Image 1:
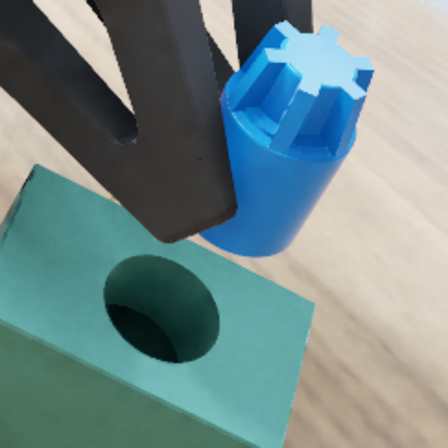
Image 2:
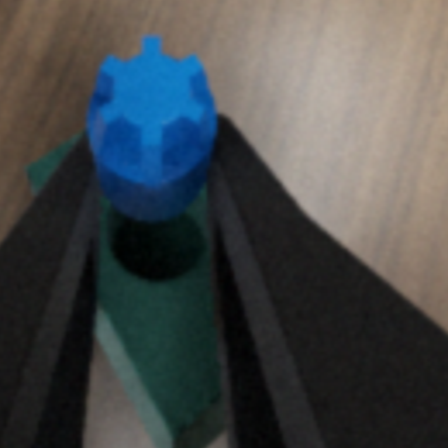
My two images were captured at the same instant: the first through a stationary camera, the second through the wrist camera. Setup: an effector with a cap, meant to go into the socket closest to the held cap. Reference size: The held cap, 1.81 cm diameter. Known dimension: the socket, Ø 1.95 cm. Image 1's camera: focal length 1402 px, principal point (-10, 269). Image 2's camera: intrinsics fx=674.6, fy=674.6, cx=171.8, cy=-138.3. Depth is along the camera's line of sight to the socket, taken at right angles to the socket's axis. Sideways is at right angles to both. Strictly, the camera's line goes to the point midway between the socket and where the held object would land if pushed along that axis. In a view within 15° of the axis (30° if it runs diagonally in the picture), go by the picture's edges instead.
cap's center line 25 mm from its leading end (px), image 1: (308, 80)
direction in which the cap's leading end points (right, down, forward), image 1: [-0.23, 0.63, 0.74]
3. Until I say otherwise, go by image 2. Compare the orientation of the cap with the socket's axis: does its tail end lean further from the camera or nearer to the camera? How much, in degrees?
nearer, 7°
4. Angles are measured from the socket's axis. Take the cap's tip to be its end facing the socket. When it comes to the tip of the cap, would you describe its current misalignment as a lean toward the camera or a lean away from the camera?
Away
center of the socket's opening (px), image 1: (162, 307)
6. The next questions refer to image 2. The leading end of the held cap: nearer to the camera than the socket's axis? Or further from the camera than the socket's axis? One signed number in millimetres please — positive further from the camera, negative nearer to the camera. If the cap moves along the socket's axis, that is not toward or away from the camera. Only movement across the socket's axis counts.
0
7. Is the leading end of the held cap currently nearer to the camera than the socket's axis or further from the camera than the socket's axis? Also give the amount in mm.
0 mm
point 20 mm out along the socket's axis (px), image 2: (156, 174)
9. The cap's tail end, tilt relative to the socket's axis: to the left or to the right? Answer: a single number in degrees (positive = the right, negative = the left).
1
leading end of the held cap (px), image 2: (152, 162)
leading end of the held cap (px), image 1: (237, 210)
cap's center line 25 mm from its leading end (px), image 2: (151, 99)
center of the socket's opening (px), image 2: (158, 223)
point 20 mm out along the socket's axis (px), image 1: (219, 235)
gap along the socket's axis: 25 mm
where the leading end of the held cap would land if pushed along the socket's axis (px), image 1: (163, 303)
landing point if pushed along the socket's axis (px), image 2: (154, 226)
